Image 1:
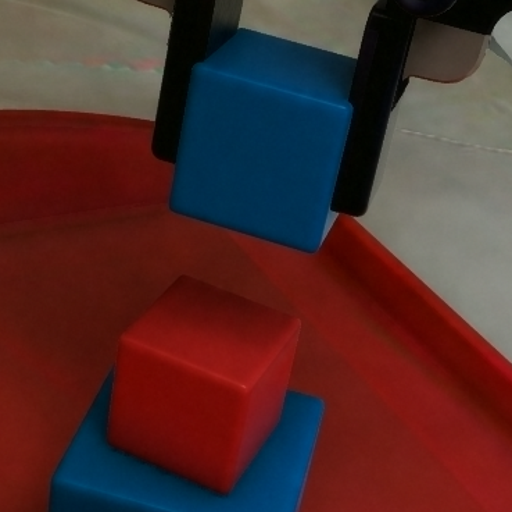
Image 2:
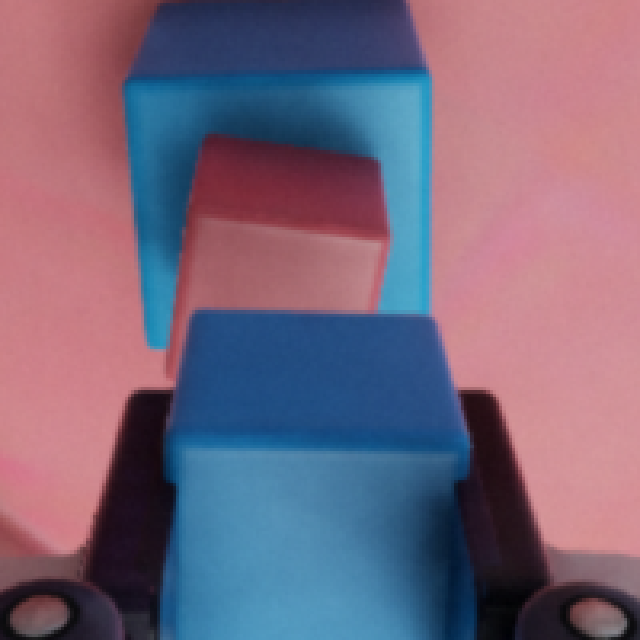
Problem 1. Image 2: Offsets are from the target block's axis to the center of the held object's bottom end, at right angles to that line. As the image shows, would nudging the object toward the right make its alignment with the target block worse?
Yes
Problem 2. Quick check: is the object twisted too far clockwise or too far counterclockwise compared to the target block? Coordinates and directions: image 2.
counterclockwise
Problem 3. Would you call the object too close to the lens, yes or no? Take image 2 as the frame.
Yes
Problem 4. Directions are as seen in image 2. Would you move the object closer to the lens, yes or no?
No
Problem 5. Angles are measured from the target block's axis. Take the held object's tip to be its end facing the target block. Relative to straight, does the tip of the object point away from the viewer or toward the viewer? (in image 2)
away
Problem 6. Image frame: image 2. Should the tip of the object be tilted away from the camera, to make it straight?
No
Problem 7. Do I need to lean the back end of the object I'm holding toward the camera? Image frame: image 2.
No.
